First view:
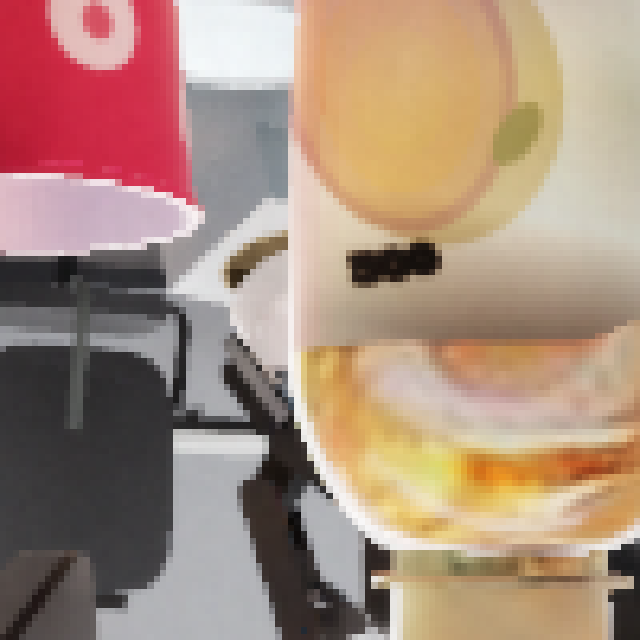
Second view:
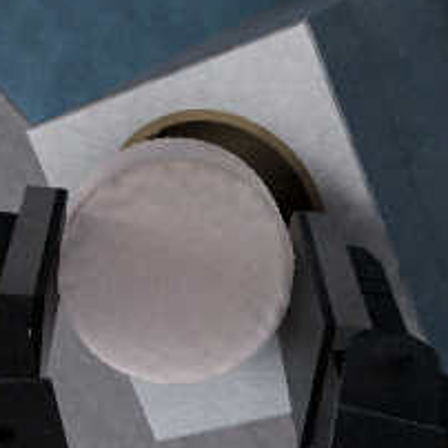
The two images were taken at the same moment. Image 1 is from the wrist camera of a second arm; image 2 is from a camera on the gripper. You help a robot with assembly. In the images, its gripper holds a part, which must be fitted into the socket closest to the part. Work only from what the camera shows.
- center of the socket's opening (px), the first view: [284, 265]
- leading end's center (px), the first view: [281, 293]
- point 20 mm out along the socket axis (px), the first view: [295, 316]
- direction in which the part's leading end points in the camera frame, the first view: [-0.57, -0.65, 0.50]
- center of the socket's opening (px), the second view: [208, 228]
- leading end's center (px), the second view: [172, 244]
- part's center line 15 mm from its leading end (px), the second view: [175, 272]
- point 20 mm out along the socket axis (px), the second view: [168, 264]
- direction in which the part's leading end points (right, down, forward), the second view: [-0.01, -0.27, 0.96]
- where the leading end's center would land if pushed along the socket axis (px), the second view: [191, 229]
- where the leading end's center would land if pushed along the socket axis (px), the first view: [276, 270]
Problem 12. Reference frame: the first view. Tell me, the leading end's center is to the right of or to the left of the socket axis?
left
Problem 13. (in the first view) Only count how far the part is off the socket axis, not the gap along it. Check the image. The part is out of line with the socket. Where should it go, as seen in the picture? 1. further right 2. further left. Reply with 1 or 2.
1
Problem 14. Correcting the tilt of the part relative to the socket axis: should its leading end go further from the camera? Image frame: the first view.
no
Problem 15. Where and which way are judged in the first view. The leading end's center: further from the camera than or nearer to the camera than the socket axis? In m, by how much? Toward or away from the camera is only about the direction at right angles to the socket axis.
further, 0.0019 m
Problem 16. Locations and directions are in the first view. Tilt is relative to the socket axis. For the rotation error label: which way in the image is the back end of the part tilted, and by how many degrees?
Right, 20°
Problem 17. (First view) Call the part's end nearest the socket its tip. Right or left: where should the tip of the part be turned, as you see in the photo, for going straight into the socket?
right
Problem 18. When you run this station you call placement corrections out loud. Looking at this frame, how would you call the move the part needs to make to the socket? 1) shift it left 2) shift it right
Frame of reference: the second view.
2
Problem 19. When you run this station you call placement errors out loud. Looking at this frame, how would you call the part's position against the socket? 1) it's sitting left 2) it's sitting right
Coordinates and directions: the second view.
1
